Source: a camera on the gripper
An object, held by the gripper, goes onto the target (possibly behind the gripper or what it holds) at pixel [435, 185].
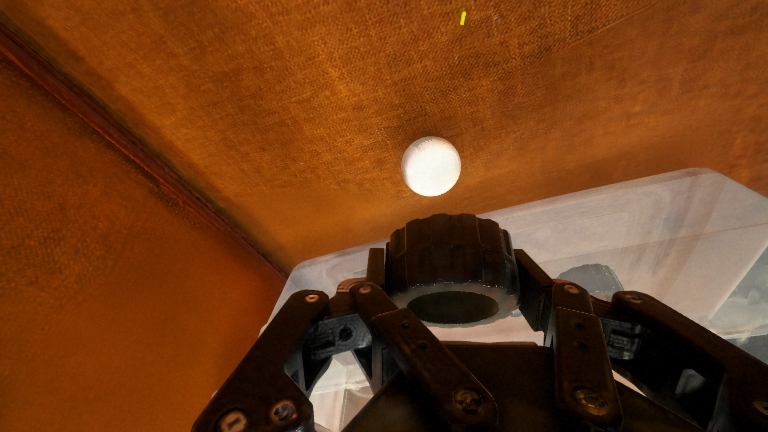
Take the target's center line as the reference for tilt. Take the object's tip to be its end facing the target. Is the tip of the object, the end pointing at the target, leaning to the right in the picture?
Yes

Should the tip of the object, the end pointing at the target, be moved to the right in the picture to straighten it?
No

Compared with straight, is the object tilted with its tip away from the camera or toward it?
It's tilted with its tip toward the camera.

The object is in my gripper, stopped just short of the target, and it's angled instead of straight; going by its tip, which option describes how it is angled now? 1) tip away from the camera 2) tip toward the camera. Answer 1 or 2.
2

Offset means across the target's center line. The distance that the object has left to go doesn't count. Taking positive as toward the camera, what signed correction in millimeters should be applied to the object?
+3.3 mm

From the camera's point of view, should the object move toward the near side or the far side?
Toward the near side.

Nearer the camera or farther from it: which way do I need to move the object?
Nearer the camera.

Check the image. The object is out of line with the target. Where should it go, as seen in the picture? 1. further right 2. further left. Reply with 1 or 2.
1

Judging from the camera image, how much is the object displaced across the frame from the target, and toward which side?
2.6 mm toward the left
